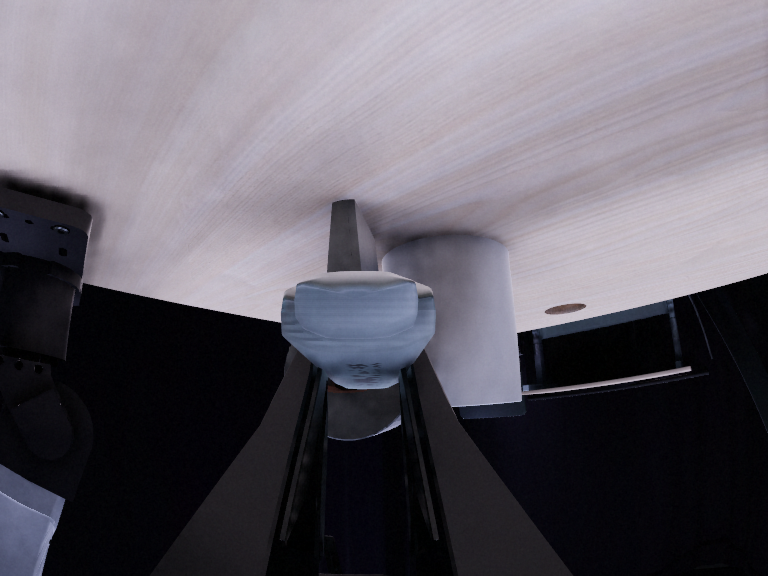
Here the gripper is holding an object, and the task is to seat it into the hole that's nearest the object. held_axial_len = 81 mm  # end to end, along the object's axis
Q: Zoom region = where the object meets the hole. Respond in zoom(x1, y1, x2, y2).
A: zoom(230, 180, 570, 520)
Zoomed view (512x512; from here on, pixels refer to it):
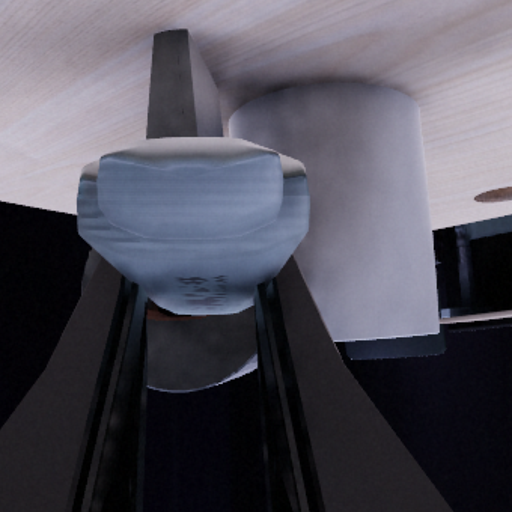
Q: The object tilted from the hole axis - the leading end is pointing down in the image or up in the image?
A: down
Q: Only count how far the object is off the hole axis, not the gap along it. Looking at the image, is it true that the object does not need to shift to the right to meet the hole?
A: Yes
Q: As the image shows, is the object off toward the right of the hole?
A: Yes
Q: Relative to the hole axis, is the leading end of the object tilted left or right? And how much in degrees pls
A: 12 degrees left
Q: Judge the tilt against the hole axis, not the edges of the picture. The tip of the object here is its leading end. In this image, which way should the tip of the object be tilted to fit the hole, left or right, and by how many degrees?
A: Right, 12 degrees
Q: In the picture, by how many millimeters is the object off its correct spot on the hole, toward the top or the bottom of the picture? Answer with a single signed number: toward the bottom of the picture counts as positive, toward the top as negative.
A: +1.2 mm
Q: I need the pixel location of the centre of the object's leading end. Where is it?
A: (206, 287)
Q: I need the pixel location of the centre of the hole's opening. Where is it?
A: (174, 289)
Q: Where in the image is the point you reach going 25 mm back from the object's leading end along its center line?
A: (203, 270)
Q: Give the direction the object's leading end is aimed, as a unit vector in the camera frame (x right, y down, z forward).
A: [-0.02, 0.34, 0.94]
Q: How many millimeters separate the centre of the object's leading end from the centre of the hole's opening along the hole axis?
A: 20.1 mm
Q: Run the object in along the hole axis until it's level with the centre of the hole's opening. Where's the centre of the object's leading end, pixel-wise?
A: (223, 293)
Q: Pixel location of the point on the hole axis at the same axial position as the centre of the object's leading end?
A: (151, 282)
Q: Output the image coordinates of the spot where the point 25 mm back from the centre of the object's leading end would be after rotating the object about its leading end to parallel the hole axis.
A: (176, 275)
